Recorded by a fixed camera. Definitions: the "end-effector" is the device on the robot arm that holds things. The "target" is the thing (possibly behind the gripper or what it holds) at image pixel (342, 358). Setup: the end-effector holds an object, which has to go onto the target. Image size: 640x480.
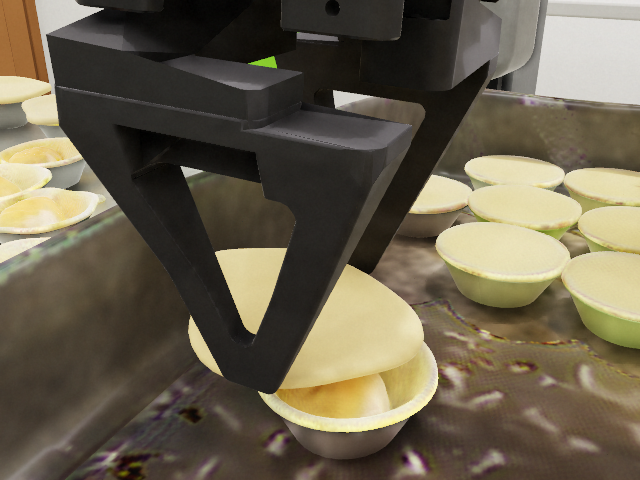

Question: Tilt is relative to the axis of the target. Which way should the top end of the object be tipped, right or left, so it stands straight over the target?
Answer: It should be tipped left.

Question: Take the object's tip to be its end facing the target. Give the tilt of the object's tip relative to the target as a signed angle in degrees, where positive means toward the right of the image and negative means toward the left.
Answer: -3°

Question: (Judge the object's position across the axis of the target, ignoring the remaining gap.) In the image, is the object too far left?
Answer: Yes

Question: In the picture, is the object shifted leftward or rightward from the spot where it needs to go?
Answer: It's shifted leftward.

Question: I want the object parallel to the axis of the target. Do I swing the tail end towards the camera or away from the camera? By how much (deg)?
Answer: Away, 1°

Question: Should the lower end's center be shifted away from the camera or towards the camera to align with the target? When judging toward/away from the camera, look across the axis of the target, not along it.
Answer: Towards

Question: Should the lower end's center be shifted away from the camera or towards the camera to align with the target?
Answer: Towards
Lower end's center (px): [304, 323]
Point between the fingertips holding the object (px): [309, 318]
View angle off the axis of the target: 55°
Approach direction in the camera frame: [0.00, 0.91, 0.42]
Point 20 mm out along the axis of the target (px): [344, 297]
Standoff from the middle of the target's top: 4.7 mm
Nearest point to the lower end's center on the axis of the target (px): [343, 344]
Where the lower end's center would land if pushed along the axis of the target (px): [304, 336]
